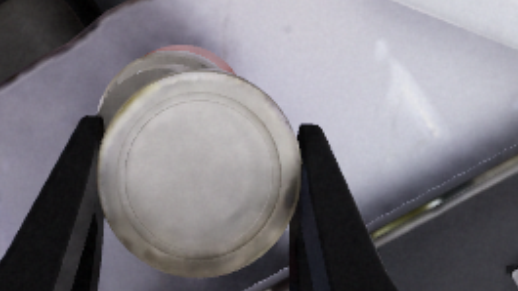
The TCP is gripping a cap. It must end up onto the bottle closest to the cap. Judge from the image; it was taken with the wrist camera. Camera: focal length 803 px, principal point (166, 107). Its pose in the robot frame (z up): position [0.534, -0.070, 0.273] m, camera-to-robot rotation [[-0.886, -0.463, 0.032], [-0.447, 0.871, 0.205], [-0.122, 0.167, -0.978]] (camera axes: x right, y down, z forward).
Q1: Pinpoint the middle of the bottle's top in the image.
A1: (162, 140)
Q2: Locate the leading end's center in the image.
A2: (199, 164)
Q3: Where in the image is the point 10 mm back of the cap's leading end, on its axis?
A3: (197, 176)
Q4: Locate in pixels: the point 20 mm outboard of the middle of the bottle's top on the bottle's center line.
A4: (145, 168)
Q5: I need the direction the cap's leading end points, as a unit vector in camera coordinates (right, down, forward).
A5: [0.06, -0.10, 0.99]
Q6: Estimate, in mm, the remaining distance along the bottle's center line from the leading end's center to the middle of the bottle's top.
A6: Unclear from nearly end-on: roughly 0 to 11 mm. A side view would help.
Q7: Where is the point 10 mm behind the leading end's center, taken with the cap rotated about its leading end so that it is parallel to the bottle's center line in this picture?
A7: (193, 180)
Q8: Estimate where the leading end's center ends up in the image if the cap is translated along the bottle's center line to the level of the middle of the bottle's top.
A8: (200, 159)
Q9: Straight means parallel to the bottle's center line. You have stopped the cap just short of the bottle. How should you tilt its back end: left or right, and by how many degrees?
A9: Left, 4°
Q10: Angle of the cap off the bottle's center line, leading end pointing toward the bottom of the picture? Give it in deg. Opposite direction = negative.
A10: 4
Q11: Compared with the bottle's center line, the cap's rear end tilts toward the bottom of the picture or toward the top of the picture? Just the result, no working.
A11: Up
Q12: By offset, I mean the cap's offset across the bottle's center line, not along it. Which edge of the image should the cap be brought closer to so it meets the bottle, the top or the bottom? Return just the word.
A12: top
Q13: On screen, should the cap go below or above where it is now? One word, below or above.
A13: above
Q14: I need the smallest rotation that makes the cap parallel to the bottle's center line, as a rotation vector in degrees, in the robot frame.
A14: [-5, 2, 0]
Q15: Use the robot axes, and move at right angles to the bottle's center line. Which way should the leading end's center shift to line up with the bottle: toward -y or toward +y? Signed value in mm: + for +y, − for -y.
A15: 0.1
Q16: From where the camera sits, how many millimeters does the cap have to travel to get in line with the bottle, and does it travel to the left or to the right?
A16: 6.6 mm, to the left
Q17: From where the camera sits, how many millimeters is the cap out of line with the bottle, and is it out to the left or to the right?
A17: 6.6 mm, to the right
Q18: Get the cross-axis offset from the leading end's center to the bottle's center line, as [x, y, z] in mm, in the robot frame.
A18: [7.3, 0.1, 0.0]
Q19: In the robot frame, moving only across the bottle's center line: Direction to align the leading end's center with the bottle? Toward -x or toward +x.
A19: +x
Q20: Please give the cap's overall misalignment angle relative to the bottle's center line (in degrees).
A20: 5°
